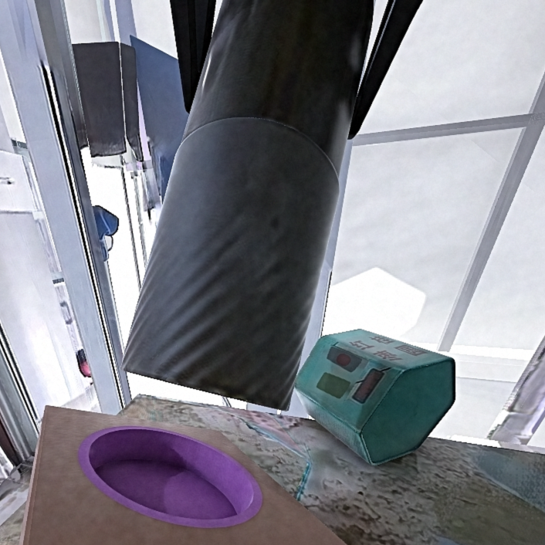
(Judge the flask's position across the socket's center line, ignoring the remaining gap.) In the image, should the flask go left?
Yes

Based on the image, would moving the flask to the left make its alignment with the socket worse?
No

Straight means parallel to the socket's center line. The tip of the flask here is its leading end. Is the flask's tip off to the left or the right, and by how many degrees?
The right, 4°

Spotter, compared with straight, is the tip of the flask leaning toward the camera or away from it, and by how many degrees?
Toward the camera, 10°

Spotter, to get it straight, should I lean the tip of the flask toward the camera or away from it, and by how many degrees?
Away from the camera, 10°

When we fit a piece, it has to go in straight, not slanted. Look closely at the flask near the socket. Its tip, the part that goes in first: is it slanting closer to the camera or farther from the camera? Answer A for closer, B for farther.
A

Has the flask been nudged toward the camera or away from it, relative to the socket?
Away from it

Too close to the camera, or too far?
Too far.

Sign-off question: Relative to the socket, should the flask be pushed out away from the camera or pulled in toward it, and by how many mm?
In toward the camera, 3.1 mm
